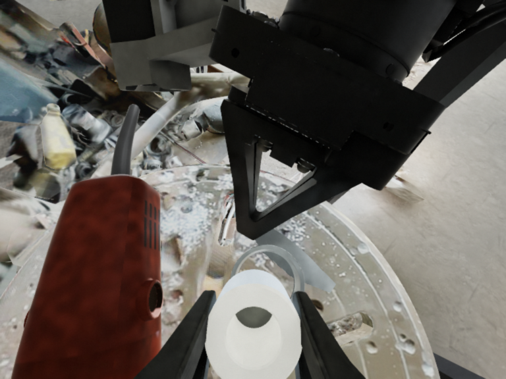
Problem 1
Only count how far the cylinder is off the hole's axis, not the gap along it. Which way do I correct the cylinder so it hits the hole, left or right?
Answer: right
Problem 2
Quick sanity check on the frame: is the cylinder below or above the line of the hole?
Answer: Below
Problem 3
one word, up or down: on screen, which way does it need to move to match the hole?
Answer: up
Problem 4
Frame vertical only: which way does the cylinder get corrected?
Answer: Toward the top
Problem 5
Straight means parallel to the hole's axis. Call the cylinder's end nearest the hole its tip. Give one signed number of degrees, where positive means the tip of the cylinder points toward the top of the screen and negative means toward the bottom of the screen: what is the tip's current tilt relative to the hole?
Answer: 9
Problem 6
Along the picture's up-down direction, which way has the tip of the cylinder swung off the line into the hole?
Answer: Upward
